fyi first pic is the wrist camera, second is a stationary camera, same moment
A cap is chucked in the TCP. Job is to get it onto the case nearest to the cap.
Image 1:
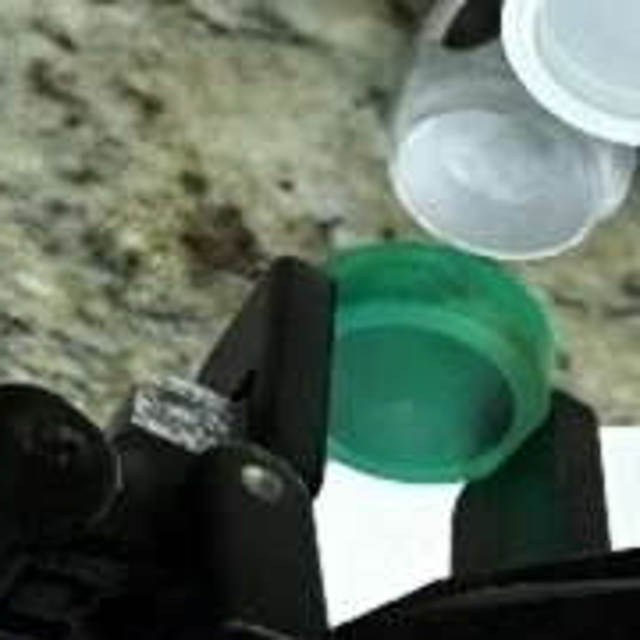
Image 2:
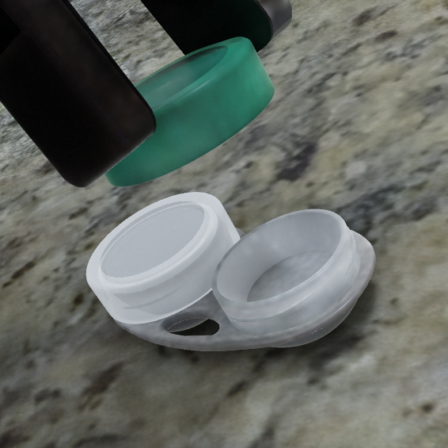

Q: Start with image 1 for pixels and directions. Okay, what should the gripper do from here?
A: Tilt the cap's tail end 7 degrees to the left and 5 degrees further from the camera, pivoting on its leading end. Move the cap 2.5 mm to the right and 1.7 mm further from the camera. Then slide it straight on.
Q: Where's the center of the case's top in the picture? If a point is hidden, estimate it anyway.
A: [492, 185]
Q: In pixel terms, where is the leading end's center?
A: [418, 339]
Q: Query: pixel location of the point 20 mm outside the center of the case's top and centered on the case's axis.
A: [452, 305]
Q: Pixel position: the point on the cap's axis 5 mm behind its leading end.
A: [412, 371]
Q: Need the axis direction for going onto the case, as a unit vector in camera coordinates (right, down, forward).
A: [0.30, -0.70, 0.65]
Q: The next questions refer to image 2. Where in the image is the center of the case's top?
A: [277, 255]
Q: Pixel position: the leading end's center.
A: [191, 134]
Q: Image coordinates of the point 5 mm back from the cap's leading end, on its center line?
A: [175, 107]
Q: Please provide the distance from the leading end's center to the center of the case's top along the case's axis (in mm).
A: 27.7 mm
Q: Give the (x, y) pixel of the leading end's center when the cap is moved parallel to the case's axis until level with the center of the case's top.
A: [265, 265]
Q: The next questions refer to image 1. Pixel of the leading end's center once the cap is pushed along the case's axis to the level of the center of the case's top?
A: [476, 169]
